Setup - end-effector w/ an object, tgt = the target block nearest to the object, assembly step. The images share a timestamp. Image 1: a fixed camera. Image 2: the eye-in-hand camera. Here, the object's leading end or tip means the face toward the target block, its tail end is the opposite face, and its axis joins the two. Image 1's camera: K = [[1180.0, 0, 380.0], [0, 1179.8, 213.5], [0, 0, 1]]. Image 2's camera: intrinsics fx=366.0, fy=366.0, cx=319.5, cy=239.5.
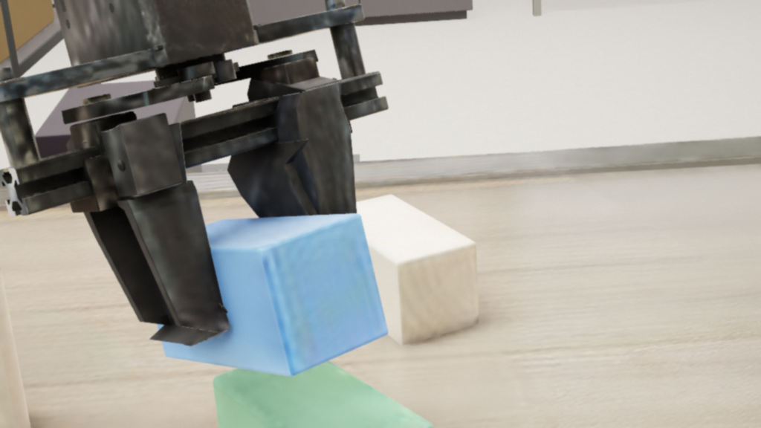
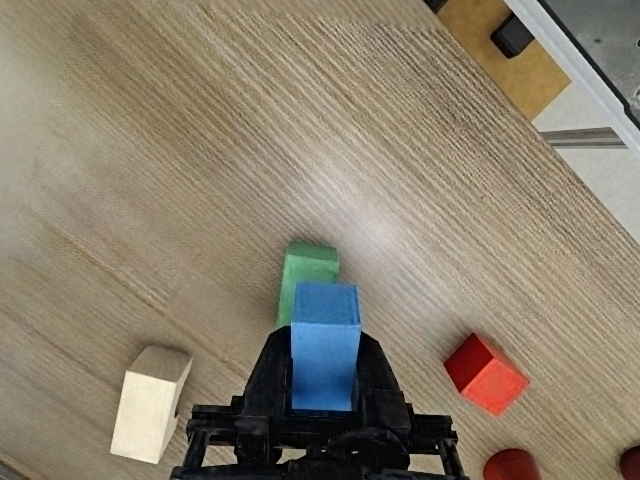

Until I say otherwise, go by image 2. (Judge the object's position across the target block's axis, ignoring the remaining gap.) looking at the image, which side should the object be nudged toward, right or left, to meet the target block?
left
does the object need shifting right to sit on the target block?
no
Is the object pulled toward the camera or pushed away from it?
pushed
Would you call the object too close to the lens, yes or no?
No
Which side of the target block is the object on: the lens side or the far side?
the far side
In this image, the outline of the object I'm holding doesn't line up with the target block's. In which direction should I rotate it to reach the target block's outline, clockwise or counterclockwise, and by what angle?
Clockwise, 5°.
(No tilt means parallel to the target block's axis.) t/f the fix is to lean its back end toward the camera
true
